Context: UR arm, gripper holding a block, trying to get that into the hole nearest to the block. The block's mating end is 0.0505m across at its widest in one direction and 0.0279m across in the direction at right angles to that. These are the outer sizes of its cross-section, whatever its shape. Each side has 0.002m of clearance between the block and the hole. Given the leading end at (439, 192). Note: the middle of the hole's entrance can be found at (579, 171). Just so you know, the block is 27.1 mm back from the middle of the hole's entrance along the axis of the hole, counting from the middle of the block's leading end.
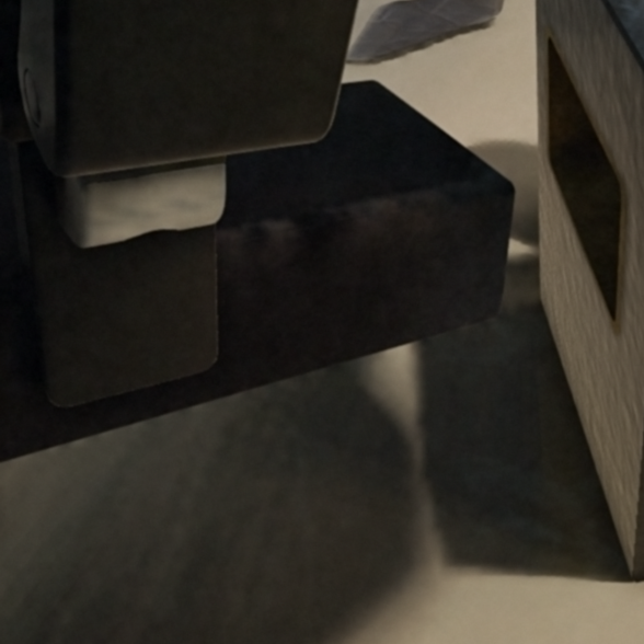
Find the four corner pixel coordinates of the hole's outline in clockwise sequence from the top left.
(547, 30), (621, 187), (615, 327), (549, 160)
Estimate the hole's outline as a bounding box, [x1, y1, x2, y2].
[547, 30, 621, 327]
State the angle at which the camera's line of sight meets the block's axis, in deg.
61.0 degrees
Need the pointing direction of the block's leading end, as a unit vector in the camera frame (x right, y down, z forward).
[0.80, -0.20, 0.57]
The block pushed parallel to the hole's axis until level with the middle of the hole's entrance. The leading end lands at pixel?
(579, 172)
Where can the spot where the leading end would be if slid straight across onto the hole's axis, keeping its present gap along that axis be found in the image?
(439, 191)
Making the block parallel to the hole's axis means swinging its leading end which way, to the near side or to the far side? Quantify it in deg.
Near side, 25.1 degrees
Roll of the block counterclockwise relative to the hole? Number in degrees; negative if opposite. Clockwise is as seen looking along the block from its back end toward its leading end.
6.3
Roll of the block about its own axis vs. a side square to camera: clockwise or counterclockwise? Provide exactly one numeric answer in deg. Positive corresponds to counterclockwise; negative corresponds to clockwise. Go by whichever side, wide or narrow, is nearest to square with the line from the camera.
-31.3
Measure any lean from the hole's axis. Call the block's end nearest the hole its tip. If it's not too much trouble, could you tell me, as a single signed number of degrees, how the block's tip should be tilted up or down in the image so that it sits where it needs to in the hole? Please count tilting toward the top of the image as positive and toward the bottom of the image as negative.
-2.8°
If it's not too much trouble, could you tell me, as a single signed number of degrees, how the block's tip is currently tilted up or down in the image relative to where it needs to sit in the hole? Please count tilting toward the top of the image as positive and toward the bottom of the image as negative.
+2.8°
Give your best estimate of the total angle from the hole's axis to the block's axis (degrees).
25.2 degrees
